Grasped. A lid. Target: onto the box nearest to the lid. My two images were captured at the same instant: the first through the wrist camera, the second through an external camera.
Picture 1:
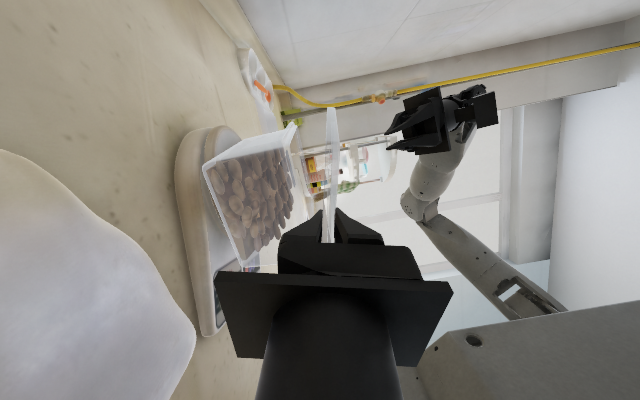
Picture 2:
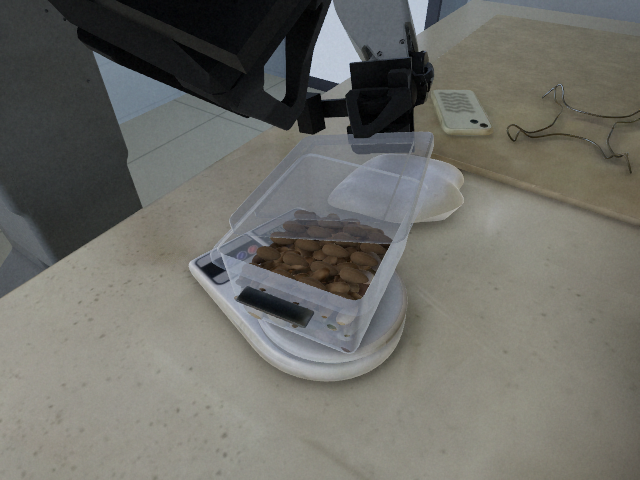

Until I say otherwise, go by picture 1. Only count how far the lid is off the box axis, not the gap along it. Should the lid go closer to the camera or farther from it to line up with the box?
Farther
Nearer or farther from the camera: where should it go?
farther
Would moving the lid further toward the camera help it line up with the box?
No
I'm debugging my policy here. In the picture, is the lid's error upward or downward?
Upward
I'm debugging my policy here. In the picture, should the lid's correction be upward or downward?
Downward
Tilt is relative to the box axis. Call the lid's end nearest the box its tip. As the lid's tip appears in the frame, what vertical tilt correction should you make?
Tip tilted down
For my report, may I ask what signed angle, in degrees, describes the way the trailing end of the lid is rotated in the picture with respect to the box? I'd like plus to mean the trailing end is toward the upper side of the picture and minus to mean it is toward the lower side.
-13°
